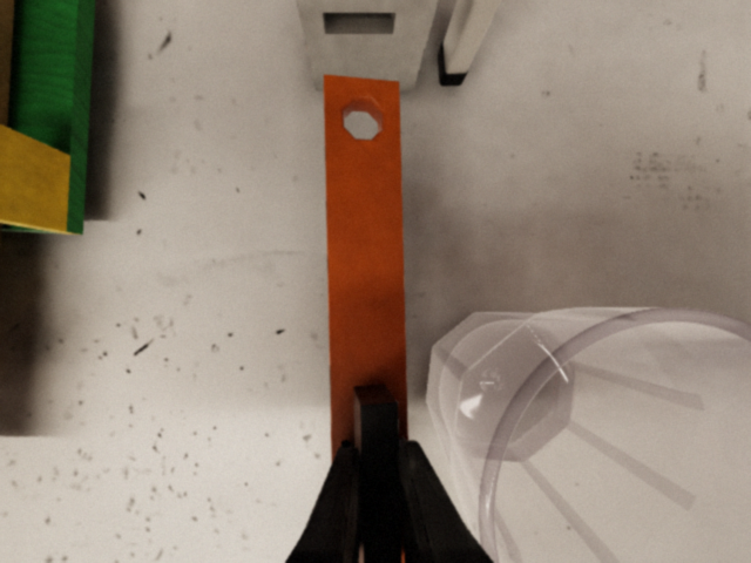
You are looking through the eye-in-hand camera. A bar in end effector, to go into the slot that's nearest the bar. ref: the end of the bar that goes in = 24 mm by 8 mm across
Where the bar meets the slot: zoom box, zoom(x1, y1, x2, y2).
zoom(230, 0, 650, 420)
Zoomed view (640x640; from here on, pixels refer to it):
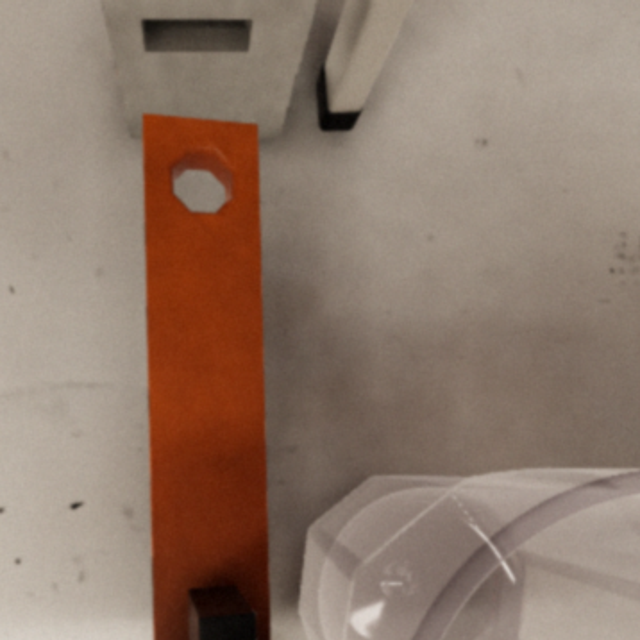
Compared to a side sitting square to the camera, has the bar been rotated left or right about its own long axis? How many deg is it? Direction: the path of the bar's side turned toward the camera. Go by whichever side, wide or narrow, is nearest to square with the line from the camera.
Right, 8.5°
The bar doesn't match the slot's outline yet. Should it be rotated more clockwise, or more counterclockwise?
It should be rotated more counterclockwise.
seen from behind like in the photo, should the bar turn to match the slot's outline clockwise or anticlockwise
anticlockwise
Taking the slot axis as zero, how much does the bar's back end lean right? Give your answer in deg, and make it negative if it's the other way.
-0.9
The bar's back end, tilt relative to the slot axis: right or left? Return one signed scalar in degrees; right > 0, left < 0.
-0.9
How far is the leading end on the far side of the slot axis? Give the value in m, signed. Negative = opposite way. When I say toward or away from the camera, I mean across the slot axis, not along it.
-0.0095
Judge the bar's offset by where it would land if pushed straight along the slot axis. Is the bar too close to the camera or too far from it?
Too close
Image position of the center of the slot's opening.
(196, 36)
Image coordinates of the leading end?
(199, 130)
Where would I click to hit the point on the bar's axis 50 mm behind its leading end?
(204, 363)
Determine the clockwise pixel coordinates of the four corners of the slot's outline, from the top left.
(140, 19), (252, 19), (248, 51), (144, 51)
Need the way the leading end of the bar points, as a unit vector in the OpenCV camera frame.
[-0.02, -1.00, 0.01]
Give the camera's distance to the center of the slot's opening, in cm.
14.6 cm
